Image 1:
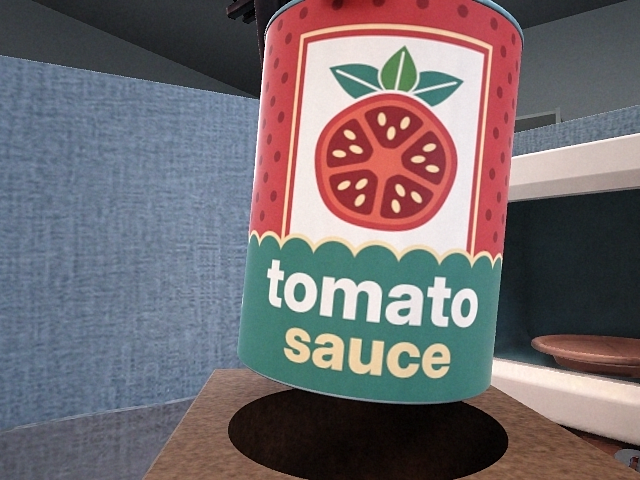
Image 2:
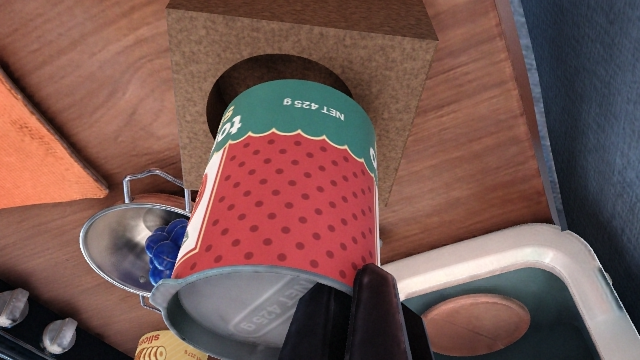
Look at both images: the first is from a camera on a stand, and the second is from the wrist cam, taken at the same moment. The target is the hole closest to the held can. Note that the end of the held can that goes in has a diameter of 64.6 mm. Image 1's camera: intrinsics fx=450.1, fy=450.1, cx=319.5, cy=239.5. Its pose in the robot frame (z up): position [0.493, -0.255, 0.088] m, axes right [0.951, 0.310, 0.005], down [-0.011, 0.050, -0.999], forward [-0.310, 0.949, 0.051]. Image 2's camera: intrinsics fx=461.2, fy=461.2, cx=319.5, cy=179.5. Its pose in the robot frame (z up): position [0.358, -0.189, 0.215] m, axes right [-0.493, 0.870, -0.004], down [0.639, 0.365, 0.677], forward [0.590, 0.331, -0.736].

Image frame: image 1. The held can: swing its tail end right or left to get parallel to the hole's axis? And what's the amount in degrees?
5.3° left

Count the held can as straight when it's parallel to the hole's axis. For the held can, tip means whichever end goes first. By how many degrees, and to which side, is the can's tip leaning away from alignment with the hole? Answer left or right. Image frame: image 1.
5.3 degrees, left

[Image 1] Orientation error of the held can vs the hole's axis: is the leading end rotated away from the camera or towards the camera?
away

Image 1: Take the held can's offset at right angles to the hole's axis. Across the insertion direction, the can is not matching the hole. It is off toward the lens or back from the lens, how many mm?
Back from the lens, 7.3 mm.

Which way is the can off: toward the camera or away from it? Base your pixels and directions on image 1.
Away from the camera, 7.3 mm.
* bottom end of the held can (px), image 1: (359,360)
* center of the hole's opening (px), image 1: (363,420)
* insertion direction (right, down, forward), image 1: [-0.01, 1.00, -0.05]
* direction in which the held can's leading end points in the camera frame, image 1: [-0.09, 1.00, -0.01]
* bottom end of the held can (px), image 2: (298,142)
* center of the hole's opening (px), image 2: (282,122)
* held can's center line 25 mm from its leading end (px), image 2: (291,187)
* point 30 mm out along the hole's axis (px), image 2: (277,167)
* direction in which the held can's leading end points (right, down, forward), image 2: [0.06, -0.73, 0.68]
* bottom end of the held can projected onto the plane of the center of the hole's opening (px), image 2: (299,124)
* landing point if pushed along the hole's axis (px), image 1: (359,410)

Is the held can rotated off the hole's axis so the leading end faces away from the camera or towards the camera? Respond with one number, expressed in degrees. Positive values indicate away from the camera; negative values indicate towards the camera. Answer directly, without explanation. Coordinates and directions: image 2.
-4.9

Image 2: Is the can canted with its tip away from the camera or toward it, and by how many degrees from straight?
Tip toward the camera, 4.9°

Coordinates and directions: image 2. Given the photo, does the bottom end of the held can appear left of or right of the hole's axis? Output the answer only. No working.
right

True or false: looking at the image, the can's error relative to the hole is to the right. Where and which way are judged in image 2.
True

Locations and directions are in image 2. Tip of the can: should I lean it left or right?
Left.

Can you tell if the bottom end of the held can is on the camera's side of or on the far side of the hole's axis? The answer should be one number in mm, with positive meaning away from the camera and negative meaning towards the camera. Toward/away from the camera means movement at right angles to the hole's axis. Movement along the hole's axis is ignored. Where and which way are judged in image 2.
0.5
